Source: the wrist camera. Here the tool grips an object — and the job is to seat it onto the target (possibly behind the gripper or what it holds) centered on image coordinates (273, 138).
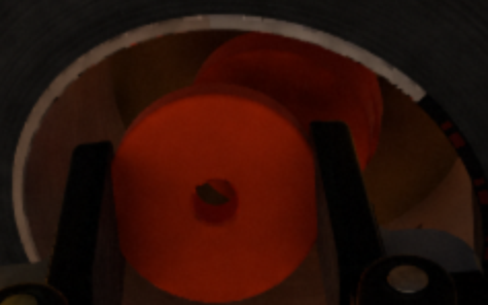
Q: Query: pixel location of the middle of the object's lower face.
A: (216, 184)

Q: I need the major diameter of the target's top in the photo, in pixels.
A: 194 px

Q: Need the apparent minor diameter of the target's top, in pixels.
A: 160 px

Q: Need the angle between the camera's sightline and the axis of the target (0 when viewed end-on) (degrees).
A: 33°

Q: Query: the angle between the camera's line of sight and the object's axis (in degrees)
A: 18°

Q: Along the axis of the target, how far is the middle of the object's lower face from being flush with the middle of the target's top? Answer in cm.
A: 1.64 cm

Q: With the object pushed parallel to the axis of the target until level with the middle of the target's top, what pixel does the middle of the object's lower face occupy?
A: (234, 134)

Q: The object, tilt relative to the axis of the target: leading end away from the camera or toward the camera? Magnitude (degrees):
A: Away, 20°

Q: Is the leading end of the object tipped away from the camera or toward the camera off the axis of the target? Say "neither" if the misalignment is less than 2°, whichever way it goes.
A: Away

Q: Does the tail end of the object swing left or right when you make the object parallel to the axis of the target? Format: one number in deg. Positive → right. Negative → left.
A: -6

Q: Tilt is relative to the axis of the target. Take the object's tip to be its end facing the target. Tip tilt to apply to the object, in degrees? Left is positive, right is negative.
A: -6°

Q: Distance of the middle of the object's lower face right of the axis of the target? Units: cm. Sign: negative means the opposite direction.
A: -0.72

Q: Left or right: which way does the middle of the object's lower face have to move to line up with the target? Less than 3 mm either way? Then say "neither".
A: Right
